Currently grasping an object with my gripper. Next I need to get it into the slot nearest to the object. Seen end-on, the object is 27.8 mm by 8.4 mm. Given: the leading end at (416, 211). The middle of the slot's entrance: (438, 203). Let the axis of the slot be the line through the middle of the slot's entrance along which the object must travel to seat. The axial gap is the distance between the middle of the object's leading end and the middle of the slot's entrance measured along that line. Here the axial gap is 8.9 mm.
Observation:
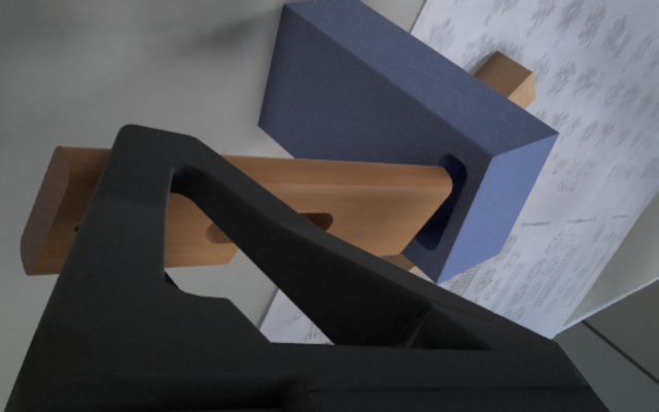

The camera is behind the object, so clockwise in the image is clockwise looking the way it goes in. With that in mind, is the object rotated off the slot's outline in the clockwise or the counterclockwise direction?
It's rotated off in the clockwise direction.
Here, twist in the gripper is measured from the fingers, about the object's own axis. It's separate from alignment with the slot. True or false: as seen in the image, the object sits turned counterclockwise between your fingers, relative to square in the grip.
False
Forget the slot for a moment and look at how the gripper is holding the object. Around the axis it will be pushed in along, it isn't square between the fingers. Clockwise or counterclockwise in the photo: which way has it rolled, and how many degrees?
clockwise, 7.9 degrees
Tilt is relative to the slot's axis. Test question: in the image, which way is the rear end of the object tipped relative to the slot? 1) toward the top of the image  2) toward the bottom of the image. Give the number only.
1
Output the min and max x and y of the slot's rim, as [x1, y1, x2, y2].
[413, 154, 466, 249]
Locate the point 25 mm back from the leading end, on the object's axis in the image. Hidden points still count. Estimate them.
(340, 212)
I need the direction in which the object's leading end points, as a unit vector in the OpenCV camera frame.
[0.76, 0.00, 0.65]
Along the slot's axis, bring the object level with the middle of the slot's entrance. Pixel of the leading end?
(438, 202)
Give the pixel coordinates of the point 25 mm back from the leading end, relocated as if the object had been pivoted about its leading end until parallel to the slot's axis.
(343, 240)
